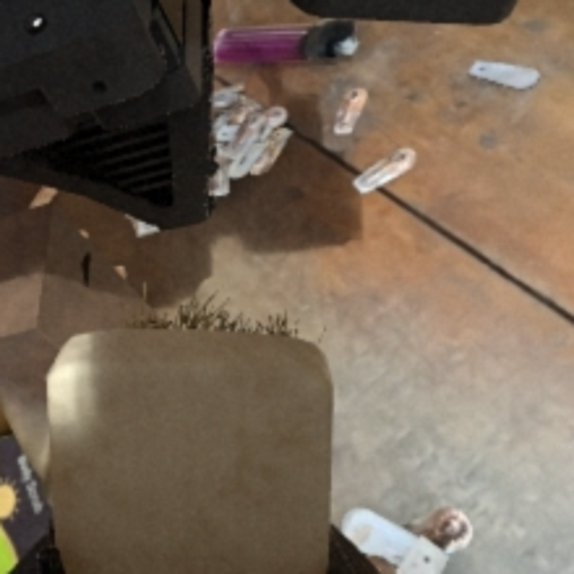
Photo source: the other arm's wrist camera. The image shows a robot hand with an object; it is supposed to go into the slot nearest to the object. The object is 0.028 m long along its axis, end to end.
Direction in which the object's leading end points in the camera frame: [-0.88, 0.31, 0.36]

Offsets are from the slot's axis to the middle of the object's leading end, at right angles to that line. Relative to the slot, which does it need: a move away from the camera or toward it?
away

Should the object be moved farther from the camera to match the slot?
Yes
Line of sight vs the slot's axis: 63°
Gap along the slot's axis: 24.4 mm
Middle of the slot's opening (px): (85, 266)
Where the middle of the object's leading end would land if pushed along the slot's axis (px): (72, 245)
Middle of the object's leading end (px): (137, 226)
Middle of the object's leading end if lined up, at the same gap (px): (150, 249)

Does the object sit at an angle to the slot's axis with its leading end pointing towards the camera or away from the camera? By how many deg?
Away, 4°
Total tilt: 5°
